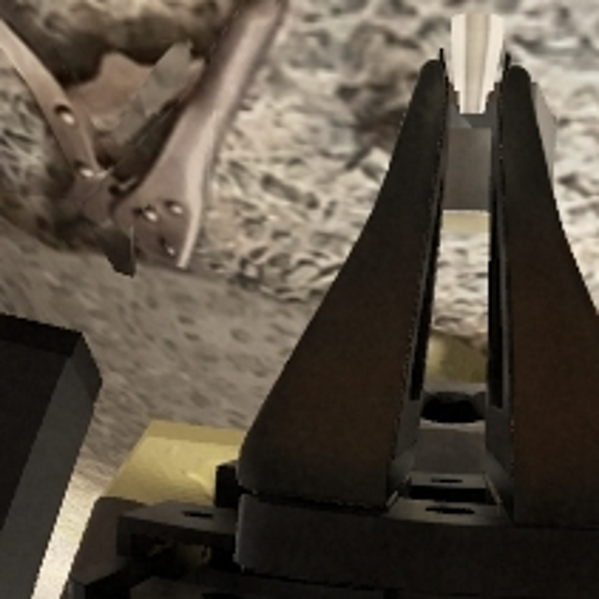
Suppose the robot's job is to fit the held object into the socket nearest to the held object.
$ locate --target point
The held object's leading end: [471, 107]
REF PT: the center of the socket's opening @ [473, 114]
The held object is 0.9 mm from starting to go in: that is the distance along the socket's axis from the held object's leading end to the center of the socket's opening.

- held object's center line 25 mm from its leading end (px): [473, 83]
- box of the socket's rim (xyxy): [448, 100, 499, 129]
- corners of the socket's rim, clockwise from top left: [450, 100], [499, 101], [497, 129], [448, 128]
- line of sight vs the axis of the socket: 20°
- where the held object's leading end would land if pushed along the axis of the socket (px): [472, 108]
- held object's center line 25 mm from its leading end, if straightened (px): [445, 72]
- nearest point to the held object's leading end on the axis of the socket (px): [472, 113]
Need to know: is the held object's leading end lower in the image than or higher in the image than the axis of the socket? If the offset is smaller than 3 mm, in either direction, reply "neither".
neither
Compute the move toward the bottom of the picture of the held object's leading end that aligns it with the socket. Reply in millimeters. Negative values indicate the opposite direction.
2
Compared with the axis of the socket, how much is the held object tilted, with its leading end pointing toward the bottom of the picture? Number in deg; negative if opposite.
-6
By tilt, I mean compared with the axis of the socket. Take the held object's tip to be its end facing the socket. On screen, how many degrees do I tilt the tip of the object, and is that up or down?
6°, down
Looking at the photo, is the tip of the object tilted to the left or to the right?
To the left.
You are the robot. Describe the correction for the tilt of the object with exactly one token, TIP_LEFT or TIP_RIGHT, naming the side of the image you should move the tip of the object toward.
TIP_RIGHT
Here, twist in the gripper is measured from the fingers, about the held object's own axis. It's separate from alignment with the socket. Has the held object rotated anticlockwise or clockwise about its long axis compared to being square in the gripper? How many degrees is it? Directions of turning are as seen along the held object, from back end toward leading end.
1° anticlockwise
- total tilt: 14°
